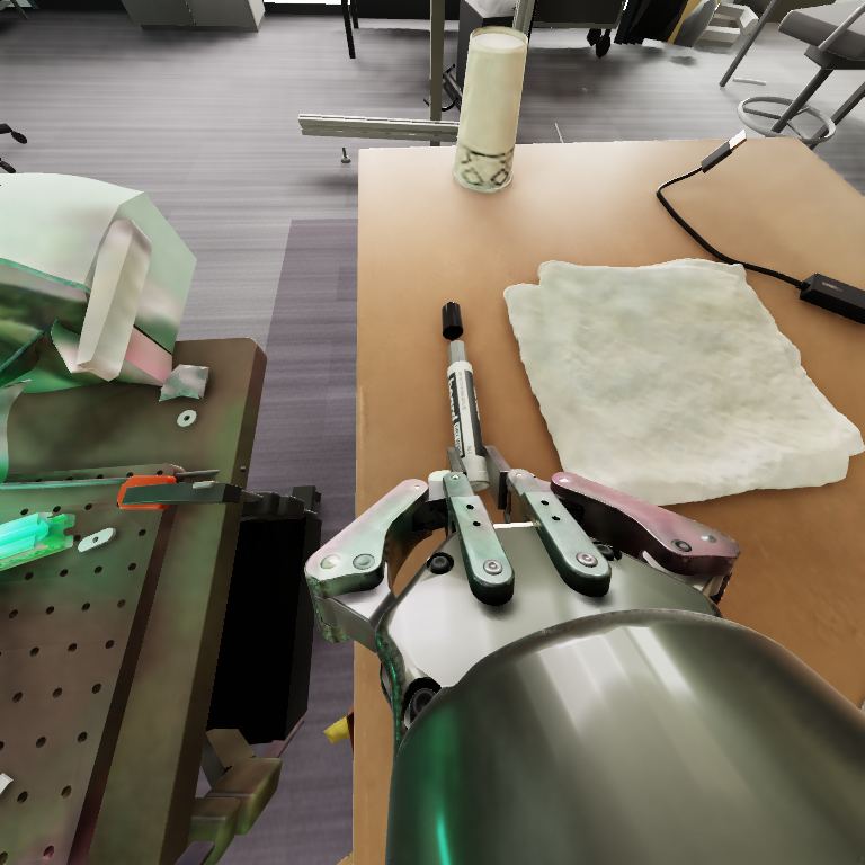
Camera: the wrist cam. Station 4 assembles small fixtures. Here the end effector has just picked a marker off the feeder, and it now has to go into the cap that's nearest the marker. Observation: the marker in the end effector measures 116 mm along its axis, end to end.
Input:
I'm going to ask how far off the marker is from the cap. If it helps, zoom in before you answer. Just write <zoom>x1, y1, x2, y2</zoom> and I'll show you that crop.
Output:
<zoom>380, 290, 500, 410</zoom>
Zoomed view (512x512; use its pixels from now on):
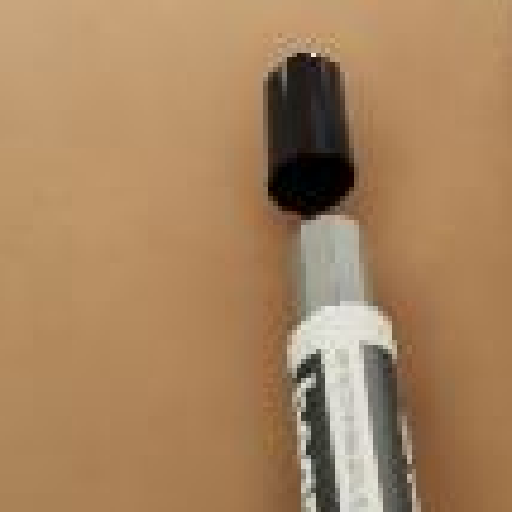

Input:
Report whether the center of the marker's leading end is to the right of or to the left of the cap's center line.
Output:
Right

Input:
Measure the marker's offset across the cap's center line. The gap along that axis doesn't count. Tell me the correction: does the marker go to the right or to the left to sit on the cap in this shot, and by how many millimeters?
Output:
To the left, 2.1 millimeters

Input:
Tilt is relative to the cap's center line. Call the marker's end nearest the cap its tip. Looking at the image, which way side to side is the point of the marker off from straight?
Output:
Left

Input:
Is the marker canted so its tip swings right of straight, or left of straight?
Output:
Left

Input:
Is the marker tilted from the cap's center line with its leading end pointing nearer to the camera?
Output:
No

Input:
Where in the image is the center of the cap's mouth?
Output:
(311, 183)

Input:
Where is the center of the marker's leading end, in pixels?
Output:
(327, 242)

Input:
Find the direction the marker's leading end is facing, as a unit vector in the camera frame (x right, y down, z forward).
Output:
[-0.05, -0.86, 0.50]

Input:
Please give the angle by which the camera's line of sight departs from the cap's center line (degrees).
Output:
48°

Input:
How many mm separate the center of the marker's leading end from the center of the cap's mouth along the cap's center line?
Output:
14.3 mm

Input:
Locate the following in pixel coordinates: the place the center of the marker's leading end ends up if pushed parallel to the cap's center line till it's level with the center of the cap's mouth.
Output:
(322, 182)
